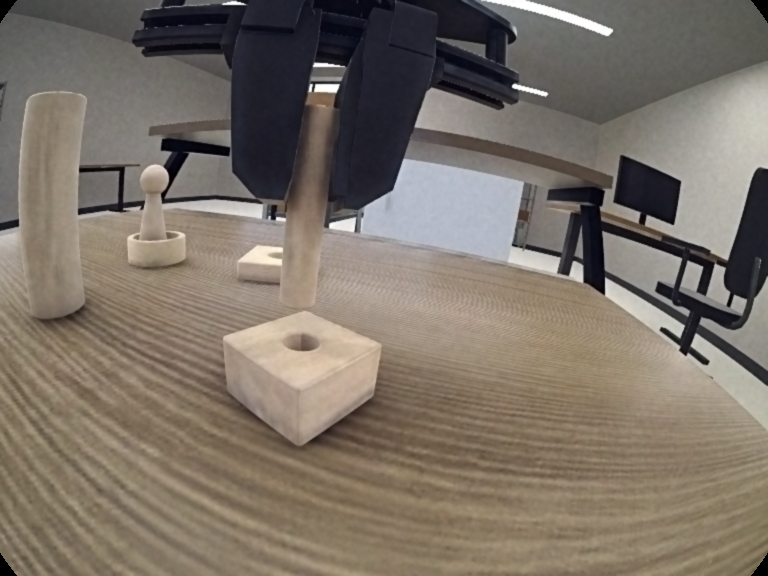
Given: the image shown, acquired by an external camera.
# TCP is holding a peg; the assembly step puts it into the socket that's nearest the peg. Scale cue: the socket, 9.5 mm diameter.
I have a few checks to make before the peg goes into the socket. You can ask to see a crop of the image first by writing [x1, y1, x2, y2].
[170, 160, 380, 370]
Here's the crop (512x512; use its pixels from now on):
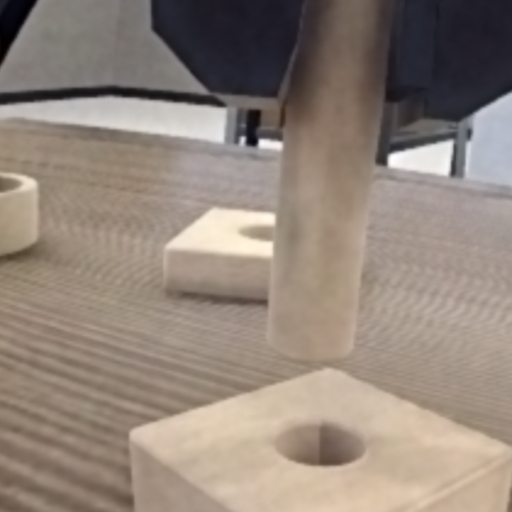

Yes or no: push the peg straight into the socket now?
No. Tilt the peg's top 5° away from the camera, pivoting on its lower end. Shift the peg 2 mm right and 3 mm toward the camera. Then slide it straight in.
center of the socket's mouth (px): (320, 440)
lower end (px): (309, 346)
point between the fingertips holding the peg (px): (334, 109)
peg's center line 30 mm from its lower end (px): (342, 49)
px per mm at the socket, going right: 9.6
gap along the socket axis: 9 mm
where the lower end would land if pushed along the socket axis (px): (305, 425)
